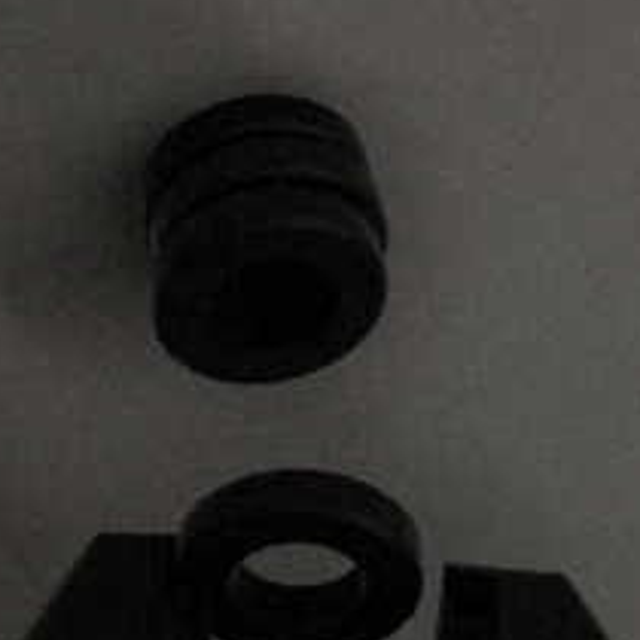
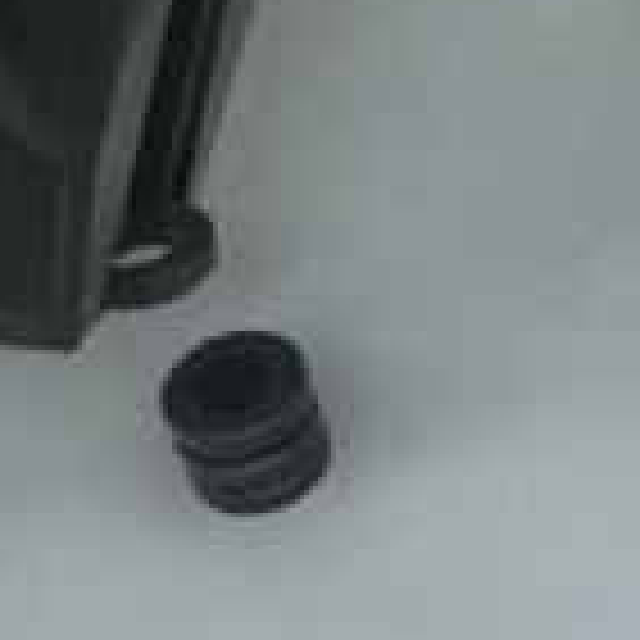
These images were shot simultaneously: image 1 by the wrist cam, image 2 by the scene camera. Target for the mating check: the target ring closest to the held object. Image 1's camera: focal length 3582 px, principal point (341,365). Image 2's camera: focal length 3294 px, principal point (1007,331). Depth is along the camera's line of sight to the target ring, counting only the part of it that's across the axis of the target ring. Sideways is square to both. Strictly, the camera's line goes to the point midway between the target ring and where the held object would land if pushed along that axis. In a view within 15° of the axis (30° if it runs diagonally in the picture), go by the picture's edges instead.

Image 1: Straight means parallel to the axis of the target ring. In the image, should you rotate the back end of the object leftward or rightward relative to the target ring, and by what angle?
Rightward, 11.1°

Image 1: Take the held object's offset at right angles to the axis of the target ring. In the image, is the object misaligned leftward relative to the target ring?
Yes

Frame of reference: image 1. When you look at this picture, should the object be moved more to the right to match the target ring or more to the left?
right

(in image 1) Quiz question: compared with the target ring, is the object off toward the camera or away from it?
Away from it
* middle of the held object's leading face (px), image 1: (299,545)
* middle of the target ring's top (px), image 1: (272,307)
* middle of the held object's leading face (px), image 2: (144,268)
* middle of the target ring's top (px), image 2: (232,381)
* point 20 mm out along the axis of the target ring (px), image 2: (142,156)
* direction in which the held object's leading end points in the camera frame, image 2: [0.08, 0.81, 0.58]
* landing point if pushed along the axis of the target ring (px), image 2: (187,372)
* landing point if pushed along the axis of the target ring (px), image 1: (258,364)

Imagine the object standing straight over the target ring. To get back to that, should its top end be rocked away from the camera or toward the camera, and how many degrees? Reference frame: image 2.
Toward the camera, 9.6 degrees.

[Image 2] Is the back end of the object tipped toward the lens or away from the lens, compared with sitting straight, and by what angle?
Away from the lens, 9.6°

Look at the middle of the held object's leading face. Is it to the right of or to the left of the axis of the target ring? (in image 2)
left

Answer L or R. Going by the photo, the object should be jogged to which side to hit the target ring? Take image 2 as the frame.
R
